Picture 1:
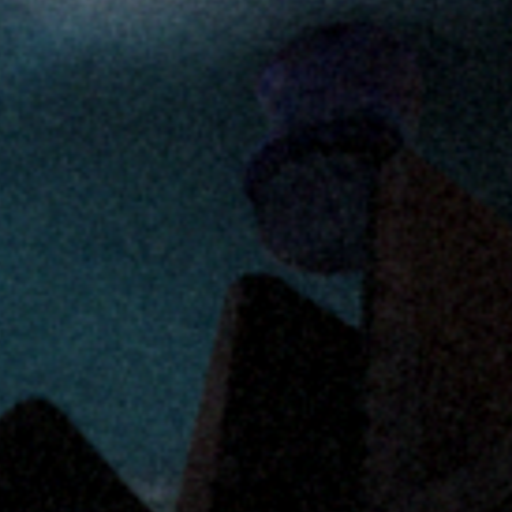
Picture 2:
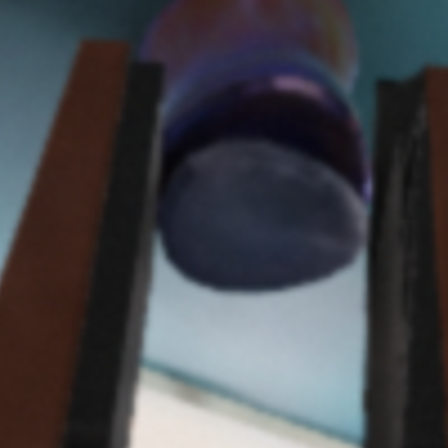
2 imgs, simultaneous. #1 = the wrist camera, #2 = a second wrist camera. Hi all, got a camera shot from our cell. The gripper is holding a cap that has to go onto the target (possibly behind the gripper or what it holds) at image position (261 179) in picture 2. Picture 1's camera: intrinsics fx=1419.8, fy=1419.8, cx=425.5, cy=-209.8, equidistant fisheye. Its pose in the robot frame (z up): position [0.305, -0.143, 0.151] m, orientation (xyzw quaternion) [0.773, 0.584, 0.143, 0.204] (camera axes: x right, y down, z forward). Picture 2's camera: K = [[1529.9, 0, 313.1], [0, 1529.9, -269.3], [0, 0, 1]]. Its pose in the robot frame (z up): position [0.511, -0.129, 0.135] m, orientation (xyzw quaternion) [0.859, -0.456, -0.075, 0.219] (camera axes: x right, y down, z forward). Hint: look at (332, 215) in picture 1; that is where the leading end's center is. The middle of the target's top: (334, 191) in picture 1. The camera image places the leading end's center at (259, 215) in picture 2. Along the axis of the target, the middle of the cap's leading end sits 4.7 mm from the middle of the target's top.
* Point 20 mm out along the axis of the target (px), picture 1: (323, 309)
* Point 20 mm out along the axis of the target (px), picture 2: (271, 344)
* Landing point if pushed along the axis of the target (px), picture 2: (257, 180)
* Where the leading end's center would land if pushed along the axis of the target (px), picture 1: (335, 189)
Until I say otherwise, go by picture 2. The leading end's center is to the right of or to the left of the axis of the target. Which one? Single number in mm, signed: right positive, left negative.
0
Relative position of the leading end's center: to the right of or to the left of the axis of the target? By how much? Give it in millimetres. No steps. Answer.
0 mm
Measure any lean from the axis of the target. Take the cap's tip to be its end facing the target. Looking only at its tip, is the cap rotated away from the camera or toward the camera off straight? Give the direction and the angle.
Toward the camera, 3°
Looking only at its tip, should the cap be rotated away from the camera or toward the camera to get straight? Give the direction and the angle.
Away from the camera, 3°
